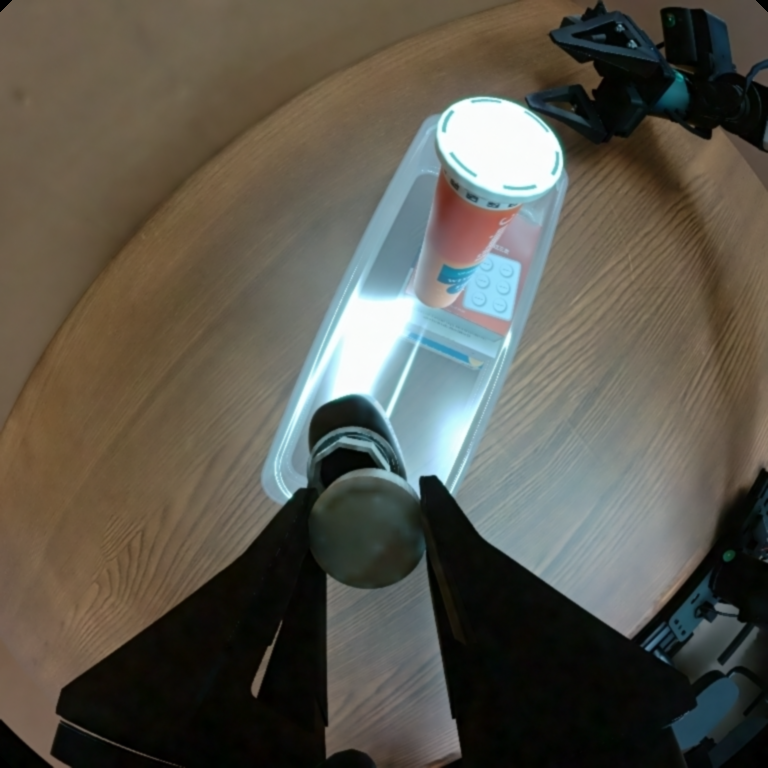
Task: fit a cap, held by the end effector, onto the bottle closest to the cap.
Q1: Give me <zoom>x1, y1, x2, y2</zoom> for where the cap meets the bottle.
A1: <zoom>280, 410, 500, 630</zoom>
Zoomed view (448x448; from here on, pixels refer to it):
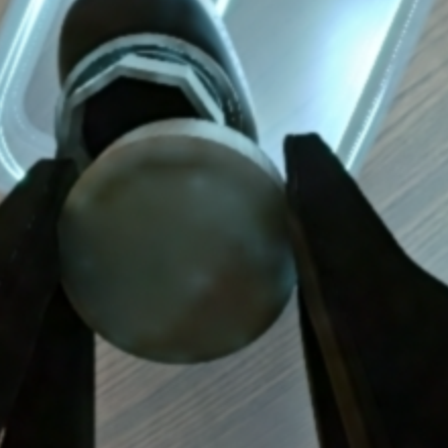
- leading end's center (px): (184, 225)
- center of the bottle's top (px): (137, 150)
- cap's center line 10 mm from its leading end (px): (179, 244)
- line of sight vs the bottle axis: 15°
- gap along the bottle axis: 3.9 mm
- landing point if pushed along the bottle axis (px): (185, 216)
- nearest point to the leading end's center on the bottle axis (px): (134, 156)

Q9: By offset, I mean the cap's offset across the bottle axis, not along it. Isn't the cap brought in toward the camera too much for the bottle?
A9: No

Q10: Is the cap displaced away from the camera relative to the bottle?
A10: Yes

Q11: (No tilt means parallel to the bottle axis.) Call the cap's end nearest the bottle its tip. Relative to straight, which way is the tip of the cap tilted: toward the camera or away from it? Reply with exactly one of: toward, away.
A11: away

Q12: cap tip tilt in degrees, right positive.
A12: 3

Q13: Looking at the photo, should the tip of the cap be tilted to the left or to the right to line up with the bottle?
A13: To the left.
